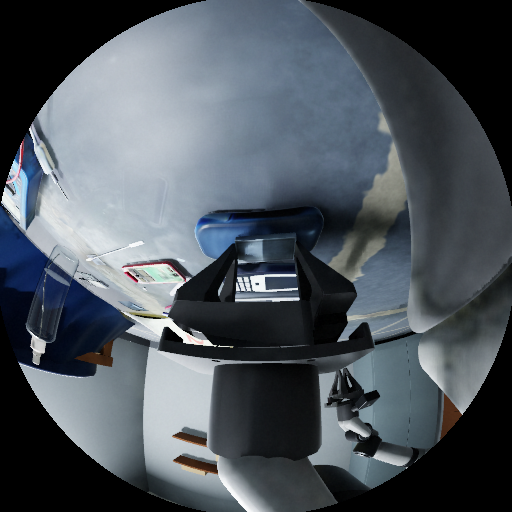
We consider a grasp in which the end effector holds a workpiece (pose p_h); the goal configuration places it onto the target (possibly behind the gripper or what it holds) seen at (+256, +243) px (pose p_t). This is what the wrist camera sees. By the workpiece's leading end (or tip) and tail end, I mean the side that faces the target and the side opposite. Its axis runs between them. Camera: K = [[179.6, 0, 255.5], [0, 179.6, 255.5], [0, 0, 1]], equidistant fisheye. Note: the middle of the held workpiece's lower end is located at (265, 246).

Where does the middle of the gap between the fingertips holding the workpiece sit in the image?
(265, 246)

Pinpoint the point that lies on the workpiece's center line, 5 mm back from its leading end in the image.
(265, 250)

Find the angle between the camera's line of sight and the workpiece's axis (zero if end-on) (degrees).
47°

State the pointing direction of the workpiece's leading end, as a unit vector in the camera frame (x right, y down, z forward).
[0.03, -0.76, 0.64]

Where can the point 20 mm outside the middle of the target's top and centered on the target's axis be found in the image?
(256, 262)

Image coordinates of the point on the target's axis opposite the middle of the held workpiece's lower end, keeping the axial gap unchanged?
(256, 246)

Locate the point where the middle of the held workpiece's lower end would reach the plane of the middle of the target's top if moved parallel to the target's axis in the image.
(265, 243)

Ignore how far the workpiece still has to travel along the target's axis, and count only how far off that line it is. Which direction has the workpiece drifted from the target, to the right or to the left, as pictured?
It has drifted to the right.

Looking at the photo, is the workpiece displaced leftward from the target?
No

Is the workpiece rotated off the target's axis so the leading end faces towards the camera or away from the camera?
Away
